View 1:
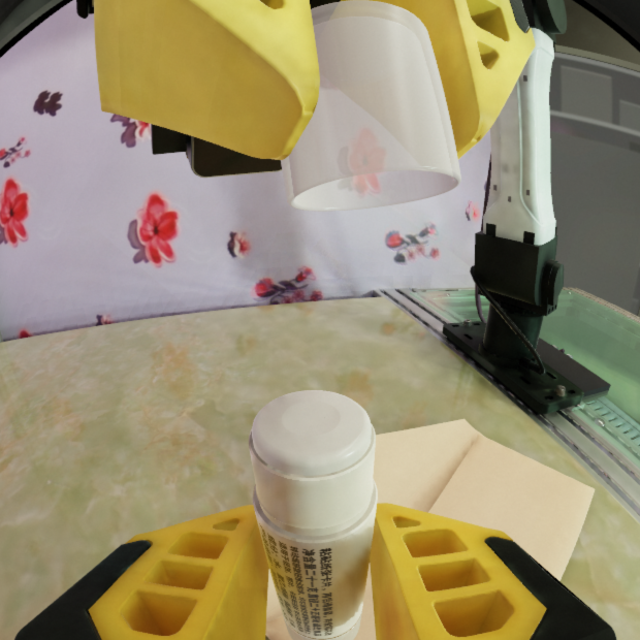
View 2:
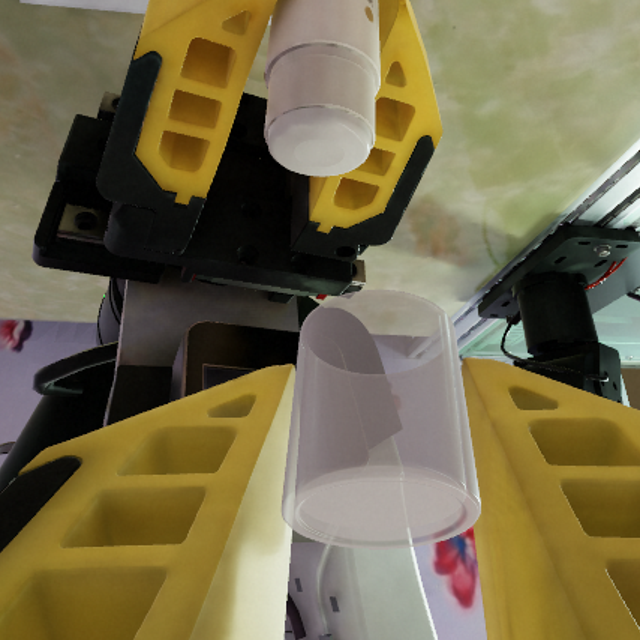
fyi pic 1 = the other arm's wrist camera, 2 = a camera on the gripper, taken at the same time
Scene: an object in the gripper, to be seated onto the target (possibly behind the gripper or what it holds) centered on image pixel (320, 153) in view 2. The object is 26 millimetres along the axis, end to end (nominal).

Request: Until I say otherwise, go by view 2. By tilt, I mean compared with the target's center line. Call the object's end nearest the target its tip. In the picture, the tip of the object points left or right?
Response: right
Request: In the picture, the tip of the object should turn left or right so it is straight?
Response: left
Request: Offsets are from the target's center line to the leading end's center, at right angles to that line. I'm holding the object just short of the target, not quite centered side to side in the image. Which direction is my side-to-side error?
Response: Rightward.
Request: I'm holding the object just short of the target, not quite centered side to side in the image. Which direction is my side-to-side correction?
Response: Leftward.
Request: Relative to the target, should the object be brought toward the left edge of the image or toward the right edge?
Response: It should be brought toward the left edge.
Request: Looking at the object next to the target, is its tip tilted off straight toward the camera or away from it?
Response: Its tip is tilted off away from the camera.
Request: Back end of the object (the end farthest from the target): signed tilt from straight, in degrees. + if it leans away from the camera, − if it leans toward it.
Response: -16°
